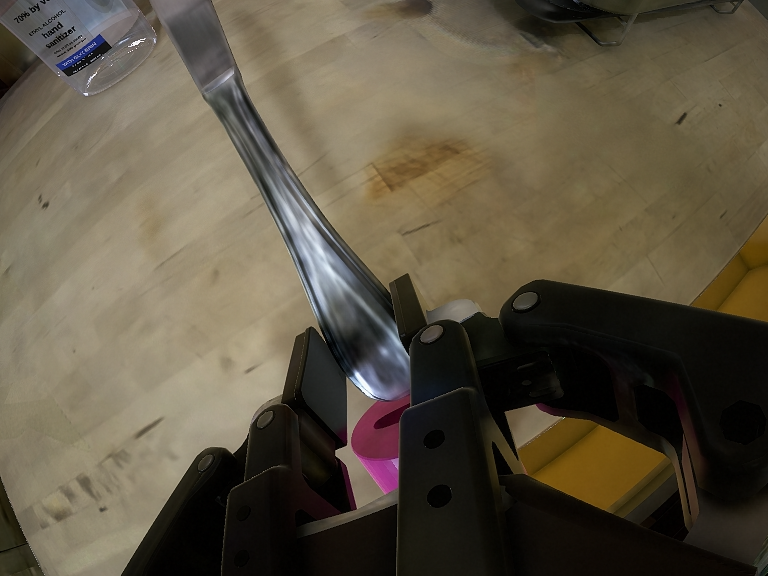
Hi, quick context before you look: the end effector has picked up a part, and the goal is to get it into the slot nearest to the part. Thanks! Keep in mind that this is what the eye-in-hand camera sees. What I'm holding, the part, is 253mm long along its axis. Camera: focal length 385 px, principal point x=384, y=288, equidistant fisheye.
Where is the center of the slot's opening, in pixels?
x=412, y=408
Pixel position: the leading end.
x=407, y=396
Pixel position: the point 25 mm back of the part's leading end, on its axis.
x=369, y=335
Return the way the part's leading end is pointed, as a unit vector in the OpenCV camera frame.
[0.50, 0.85, 0.15]
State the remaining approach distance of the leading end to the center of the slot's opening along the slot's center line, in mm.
8 mm
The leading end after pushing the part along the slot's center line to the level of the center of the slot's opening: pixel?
x=418, y=414
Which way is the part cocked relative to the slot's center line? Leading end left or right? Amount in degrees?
1° right
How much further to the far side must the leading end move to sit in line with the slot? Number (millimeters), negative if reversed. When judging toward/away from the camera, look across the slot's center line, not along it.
6
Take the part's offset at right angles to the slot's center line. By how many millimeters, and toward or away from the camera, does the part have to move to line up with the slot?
6 mm away from the camera.
